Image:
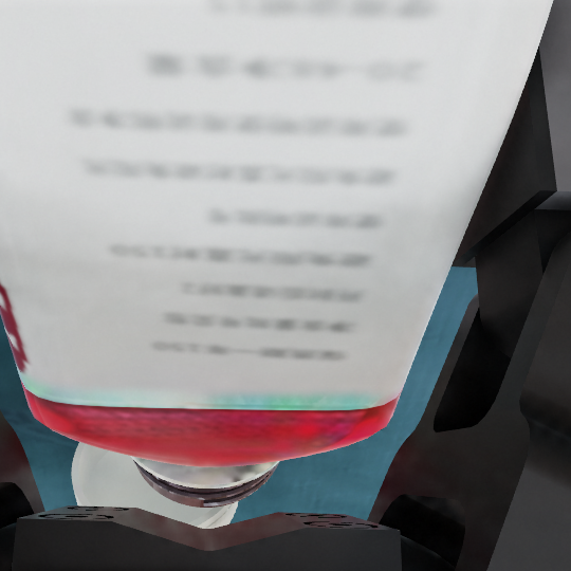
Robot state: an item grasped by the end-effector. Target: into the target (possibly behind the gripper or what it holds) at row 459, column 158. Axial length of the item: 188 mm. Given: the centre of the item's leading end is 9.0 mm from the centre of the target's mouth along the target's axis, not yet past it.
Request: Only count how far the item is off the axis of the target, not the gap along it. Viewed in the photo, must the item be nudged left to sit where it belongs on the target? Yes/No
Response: Yes
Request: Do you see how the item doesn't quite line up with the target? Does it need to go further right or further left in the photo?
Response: It needs to go further left.
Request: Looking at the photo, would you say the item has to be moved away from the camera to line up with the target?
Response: Yes
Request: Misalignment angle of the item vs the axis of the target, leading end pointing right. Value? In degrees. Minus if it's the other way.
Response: 1
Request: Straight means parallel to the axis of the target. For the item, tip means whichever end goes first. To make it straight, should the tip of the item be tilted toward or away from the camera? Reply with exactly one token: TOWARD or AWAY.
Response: TOWARD
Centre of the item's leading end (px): [205, 439]
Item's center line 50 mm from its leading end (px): [211, 283]
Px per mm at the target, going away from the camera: 3.4
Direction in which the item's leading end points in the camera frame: [-0.03, 0.71, 0.70]
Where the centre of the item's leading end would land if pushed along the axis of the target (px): [204, 463]
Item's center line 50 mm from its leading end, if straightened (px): [214, 267]
